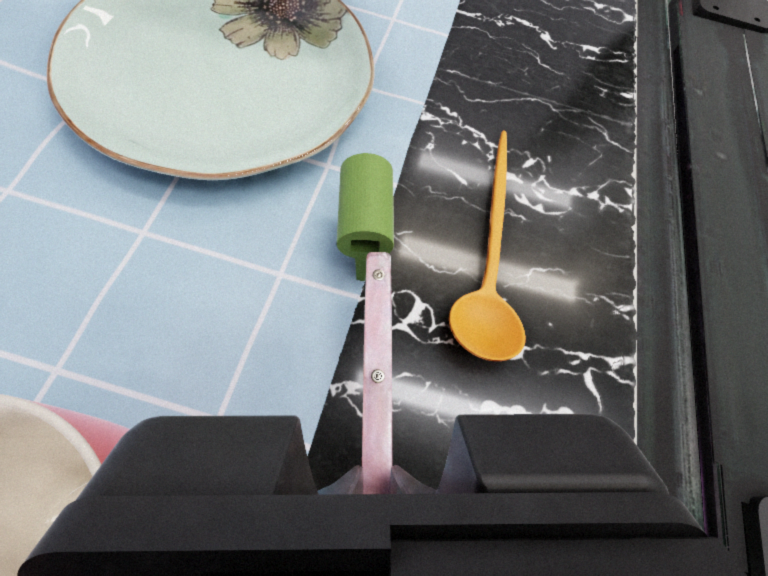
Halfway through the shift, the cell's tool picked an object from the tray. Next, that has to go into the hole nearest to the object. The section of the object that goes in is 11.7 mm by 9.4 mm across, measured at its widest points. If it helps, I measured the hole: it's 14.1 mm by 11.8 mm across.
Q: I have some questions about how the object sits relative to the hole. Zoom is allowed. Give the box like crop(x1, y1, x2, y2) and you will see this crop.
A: crop(310, 210, 440, 340)
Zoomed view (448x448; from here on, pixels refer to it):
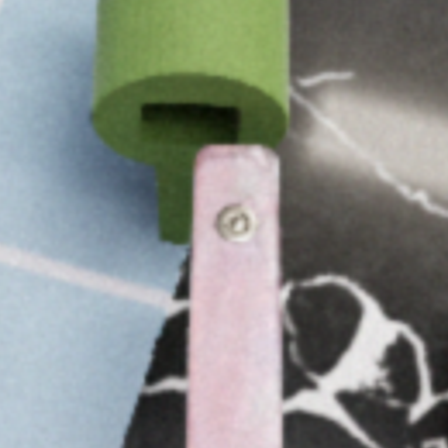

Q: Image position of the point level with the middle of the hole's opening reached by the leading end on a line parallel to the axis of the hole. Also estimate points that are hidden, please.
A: (236, 112)

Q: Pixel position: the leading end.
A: (235, 156)

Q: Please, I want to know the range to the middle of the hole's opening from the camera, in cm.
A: 20.1 cm

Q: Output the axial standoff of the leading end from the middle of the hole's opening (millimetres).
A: 7.0 mm

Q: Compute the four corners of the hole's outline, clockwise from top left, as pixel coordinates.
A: (141, 101), (244, 106), (236, 147), (139, 142)

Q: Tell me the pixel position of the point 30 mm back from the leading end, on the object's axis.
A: (234, 362)

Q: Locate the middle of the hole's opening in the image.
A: (190, 124)

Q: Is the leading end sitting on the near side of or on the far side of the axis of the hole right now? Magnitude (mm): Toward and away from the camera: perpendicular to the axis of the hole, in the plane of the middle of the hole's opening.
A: Near side, 3.6 mm

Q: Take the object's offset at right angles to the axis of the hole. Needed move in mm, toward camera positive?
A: -3.6 mm

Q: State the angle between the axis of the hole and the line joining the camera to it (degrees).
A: 60°

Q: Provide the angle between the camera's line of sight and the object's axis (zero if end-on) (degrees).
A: 61°

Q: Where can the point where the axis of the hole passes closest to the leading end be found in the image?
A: (189, 168)
